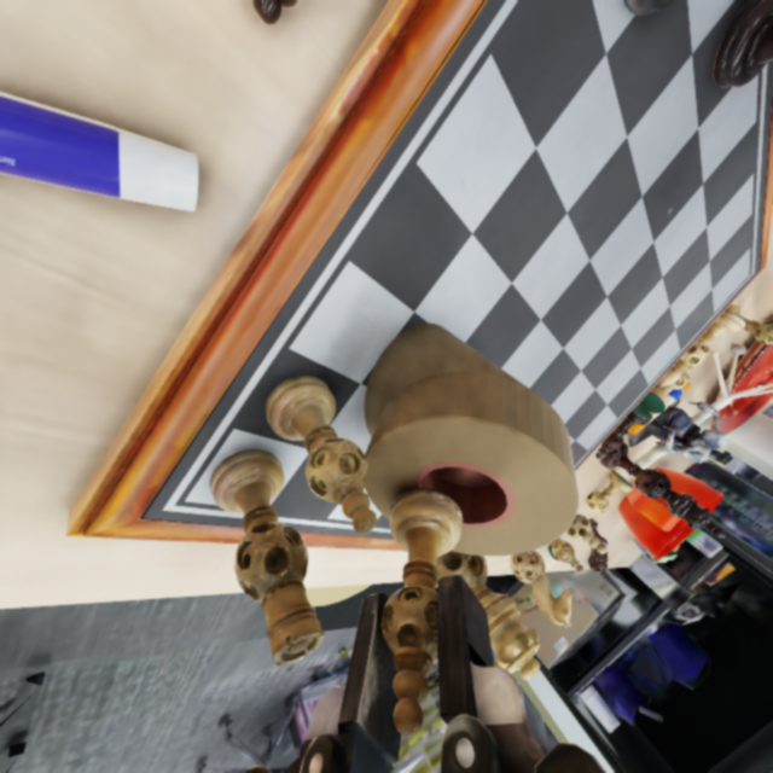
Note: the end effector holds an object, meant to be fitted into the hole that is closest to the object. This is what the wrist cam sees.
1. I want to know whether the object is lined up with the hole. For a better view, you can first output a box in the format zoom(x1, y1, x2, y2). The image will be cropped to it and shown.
zoom(240, 363, 650, 773)
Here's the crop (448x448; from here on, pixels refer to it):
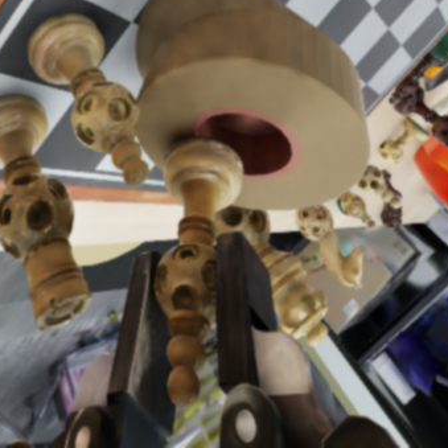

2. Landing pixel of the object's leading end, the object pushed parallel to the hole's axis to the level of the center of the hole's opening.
(204, 156)

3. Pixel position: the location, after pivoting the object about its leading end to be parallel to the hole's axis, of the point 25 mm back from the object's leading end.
(188, 231)

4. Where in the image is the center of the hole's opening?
(241, 146)

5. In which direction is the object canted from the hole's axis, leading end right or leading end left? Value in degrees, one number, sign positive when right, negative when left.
-6

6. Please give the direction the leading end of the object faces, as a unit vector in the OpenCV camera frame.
[0.16, -0.50, 0.85]

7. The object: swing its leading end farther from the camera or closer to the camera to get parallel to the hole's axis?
Closer

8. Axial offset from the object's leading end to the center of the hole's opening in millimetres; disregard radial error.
3 mm

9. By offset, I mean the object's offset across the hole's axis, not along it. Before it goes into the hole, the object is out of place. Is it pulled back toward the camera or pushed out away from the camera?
Pushed out

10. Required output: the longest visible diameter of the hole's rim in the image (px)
99

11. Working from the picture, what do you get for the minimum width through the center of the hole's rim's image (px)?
59
